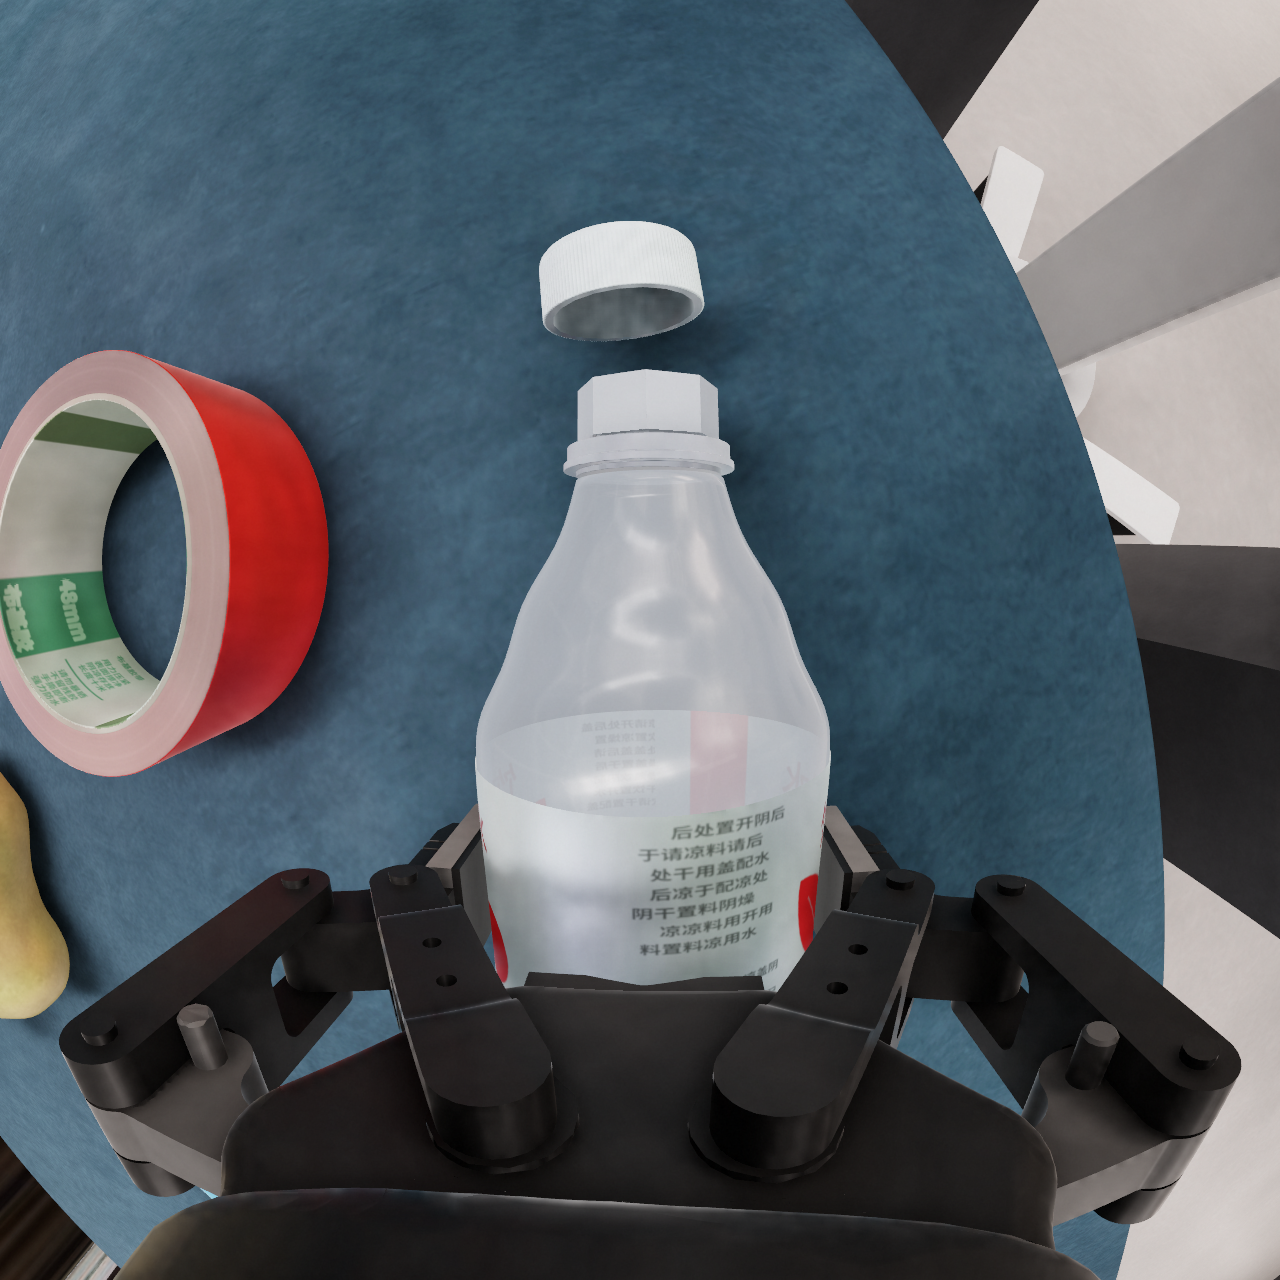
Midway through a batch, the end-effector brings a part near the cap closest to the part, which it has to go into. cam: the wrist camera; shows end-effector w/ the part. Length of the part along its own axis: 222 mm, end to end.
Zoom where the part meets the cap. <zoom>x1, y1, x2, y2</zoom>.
<zoom>190, 250, 880, 940</zoom>
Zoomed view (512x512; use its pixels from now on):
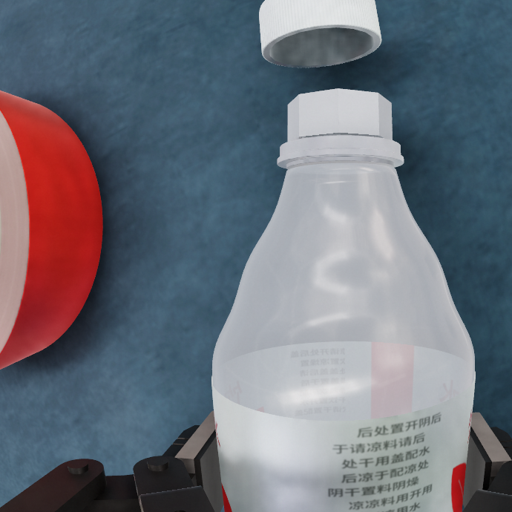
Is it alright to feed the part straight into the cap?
No. Swing the part's back end 6° right, pivoting on its leading end. Shift the part 2.8 mm left and 1.8 mm to the far side. Then guide it straight in.
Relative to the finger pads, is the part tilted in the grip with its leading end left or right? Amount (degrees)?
0°
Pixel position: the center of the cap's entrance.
(321, 48)
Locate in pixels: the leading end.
(339, 102)
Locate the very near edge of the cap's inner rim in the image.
(318, 28)
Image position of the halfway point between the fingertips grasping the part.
(345, 443)
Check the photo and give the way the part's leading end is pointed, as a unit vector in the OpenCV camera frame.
[-0.01, -0.99, -0.12]
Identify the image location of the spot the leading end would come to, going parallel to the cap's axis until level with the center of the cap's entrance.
(332, 44)
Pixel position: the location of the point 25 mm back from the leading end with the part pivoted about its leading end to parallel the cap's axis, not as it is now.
(350, 198)
